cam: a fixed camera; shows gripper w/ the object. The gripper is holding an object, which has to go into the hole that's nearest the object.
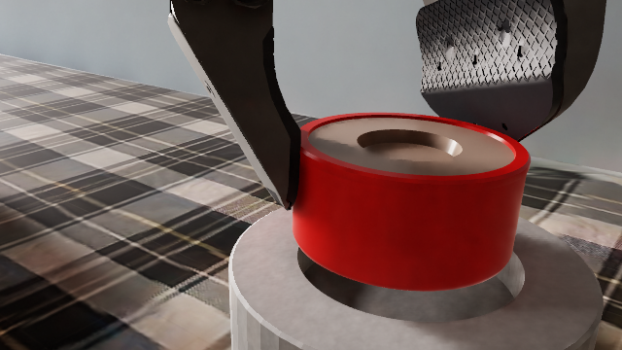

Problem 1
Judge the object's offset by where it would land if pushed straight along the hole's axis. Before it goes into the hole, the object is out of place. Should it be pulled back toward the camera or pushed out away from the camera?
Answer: Pulled back
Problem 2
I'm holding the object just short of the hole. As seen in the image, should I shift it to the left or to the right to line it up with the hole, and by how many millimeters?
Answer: To the right, 2.5 mm
